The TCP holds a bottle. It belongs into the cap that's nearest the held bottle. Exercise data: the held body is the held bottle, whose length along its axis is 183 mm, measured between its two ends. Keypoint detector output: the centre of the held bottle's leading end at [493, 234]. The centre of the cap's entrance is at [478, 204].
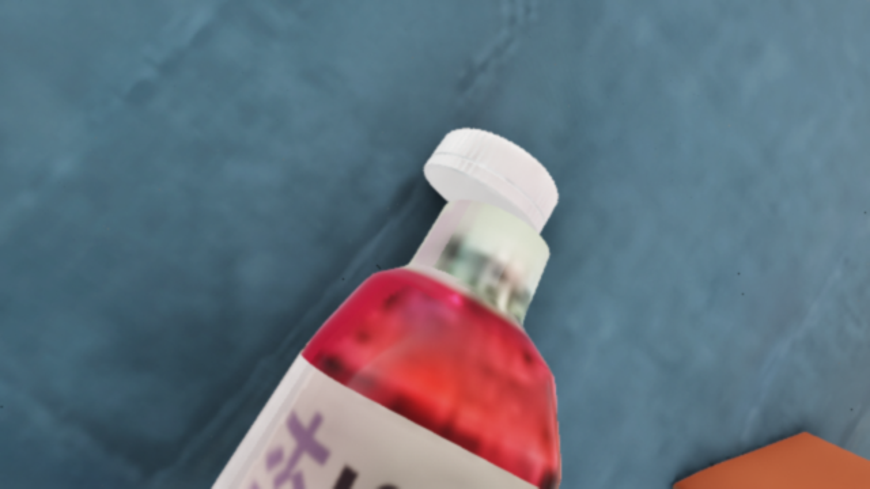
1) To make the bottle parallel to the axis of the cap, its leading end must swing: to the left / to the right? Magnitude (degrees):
Right, 4°
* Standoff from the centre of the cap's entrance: 5 mm
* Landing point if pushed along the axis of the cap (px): [503, 218]
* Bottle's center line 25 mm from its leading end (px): [454, 309]
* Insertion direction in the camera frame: [0.55, -0.83, 0.09]
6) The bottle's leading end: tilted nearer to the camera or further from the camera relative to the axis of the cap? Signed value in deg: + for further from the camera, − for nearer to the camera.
10
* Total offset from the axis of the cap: 9 mm
